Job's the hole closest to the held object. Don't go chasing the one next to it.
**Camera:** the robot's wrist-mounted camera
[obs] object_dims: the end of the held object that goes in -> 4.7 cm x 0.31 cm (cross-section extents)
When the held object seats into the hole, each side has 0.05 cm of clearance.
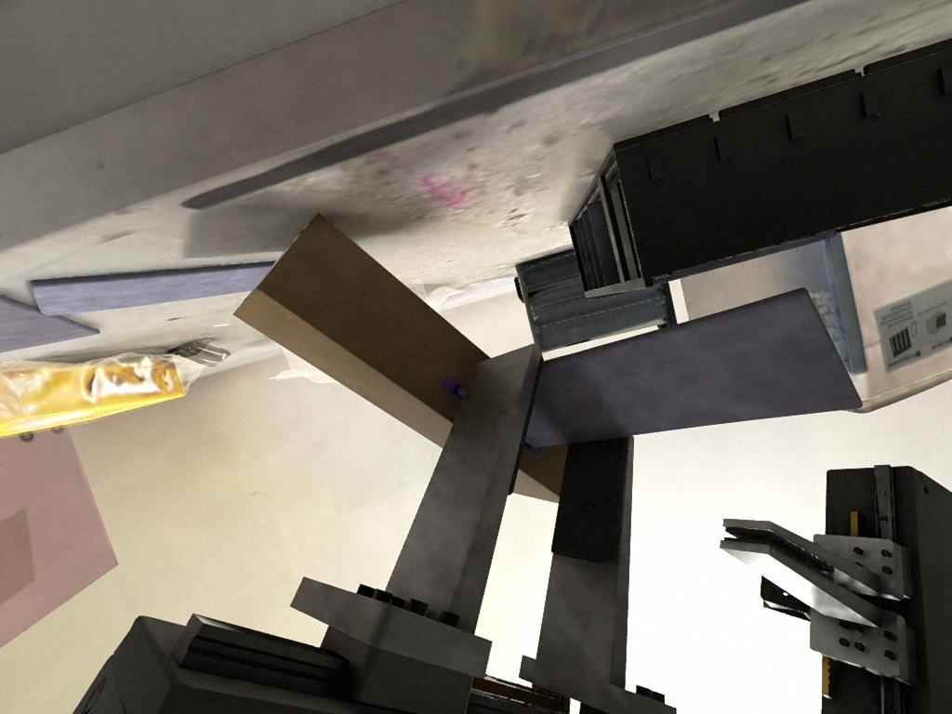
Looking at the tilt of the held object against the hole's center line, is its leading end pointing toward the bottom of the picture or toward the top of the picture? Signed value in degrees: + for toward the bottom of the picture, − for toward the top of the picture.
9

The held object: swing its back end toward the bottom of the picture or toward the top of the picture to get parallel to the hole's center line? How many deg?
Down, 9°

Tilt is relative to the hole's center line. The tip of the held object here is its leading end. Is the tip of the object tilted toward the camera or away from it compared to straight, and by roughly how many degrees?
Toward the camera, 4°

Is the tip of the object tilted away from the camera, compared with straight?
No

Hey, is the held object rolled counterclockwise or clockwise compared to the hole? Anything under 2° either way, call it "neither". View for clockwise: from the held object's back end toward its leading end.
neither

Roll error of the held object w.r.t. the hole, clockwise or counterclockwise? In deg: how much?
Counterclockwise, 1°

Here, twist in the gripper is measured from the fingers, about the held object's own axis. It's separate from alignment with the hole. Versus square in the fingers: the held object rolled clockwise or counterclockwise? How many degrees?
Counterclockwise, 1°

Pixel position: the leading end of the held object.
(497, 419)

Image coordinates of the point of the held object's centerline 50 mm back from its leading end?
(608, 397)

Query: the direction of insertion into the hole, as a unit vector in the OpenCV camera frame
[-0.62, 0.10, 0.78]

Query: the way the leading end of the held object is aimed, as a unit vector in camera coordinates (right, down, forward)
[-0.68, 0.24, 0.70]

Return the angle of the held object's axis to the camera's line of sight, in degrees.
47°

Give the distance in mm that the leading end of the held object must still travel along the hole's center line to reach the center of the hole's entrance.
0.8 mm

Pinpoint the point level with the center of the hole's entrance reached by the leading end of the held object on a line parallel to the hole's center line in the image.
(496, 419)
